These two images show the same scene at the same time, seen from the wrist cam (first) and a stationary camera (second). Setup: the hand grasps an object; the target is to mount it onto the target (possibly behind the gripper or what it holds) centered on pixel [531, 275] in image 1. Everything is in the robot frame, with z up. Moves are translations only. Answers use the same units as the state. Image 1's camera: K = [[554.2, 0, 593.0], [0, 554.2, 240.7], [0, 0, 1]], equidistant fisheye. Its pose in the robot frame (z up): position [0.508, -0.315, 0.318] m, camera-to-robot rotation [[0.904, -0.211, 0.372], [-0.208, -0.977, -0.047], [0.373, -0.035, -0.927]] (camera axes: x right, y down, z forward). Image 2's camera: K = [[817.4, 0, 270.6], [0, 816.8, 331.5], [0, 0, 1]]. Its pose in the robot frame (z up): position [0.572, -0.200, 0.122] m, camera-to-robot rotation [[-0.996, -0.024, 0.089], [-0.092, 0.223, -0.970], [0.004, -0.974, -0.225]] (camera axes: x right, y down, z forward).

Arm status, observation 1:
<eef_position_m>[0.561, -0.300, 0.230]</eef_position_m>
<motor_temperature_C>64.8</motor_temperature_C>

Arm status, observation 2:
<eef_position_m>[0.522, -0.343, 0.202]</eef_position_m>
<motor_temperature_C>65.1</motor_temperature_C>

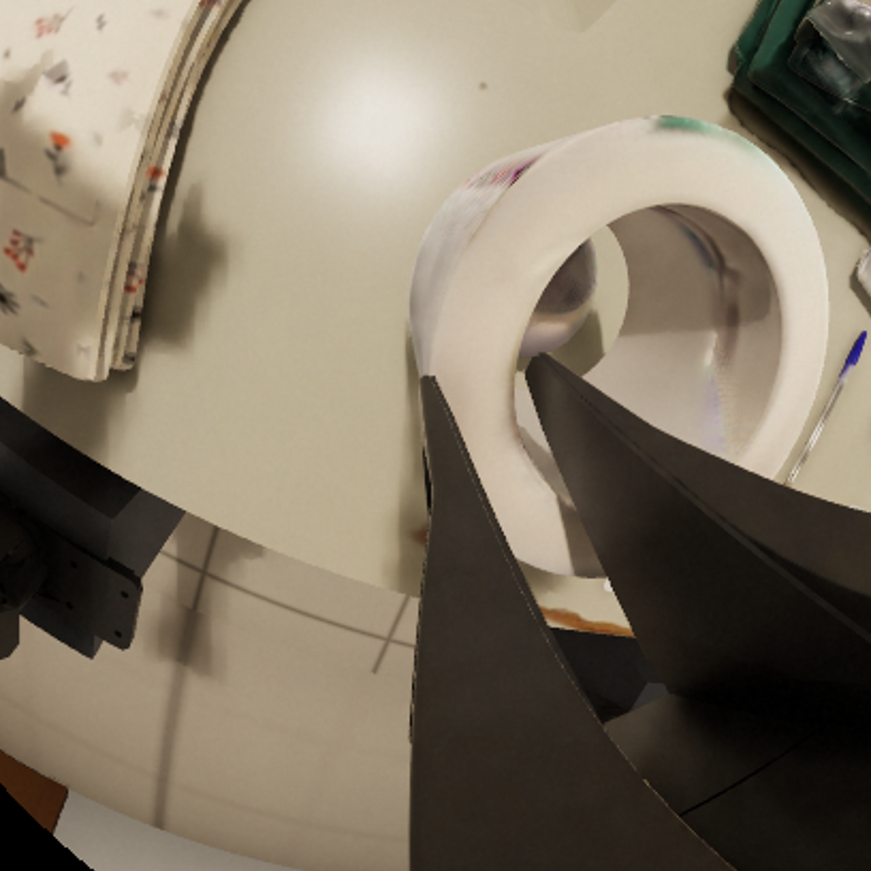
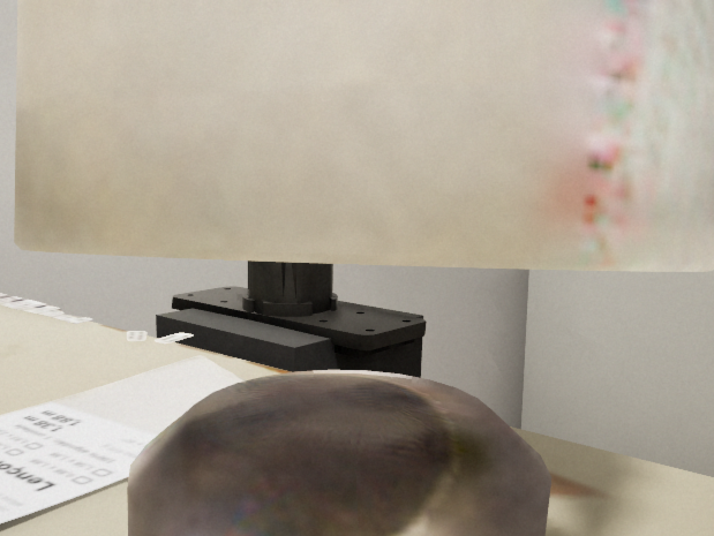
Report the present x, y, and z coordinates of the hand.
[0.522, -0.343, 0.202]
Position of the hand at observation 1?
[0.561, -0.300, 0.230]
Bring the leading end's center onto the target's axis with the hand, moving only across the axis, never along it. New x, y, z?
[0.524, -0.335, 0.202]
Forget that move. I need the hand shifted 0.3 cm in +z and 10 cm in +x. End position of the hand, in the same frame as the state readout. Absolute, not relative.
[0.622, -0.343, 0.205]
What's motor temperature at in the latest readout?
65.1 C
